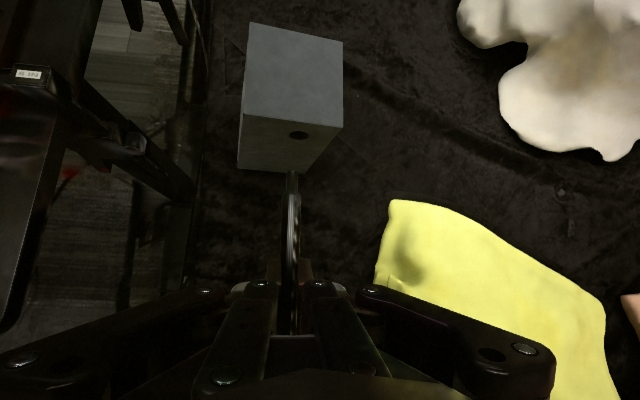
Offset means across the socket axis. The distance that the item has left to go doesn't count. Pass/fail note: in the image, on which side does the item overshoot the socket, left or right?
Left
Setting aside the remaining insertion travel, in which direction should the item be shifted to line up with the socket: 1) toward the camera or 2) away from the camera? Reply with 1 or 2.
1
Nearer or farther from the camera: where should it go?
nearer
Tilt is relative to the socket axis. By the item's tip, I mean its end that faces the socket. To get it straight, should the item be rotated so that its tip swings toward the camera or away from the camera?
Away from the camera
